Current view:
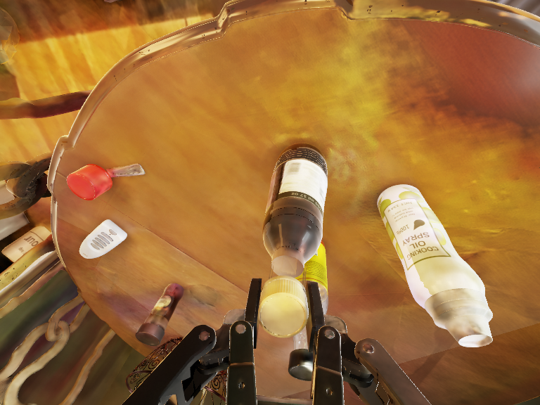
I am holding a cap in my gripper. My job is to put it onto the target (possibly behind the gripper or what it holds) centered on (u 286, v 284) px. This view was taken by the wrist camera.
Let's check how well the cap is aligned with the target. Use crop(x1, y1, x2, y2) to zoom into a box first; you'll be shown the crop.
crop(230, 240, 330, 340)
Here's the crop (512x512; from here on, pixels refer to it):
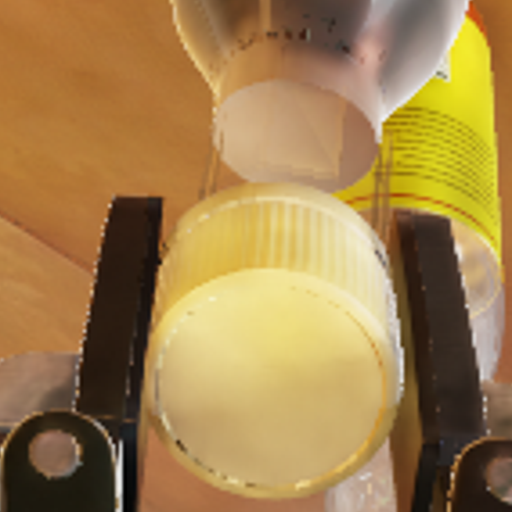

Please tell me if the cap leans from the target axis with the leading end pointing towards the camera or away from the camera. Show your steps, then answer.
If it were straight, the cap would be seen about 54° from end-on
It's seen about 34° from end-on
Its back end leans 54 - 34 = 20° towards the camera, so its leading end points away from the camera
Answer: Away

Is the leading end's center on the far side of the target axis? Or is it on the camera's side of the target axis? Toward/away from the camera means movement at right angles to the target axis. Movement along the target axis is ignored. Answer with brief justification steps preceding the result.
Leading end at (272, 292), target at (290, 230)
Gap along the axis ≈ 8.2 mm
Pushed straight on, it lands at (279, 243)
Its miss has a component of 14.8 px away from the camera
Scale that way ≈ 4.57 px/mm
Offset = 14.8 / 4.57 = 3.2 mm
Answer: Far side
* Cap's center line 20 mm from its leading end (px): (270, 391)
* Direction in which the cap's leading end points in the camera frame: [0.06, -0.21, 0.98]
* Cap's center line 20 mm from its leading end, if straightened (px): (254, 432)
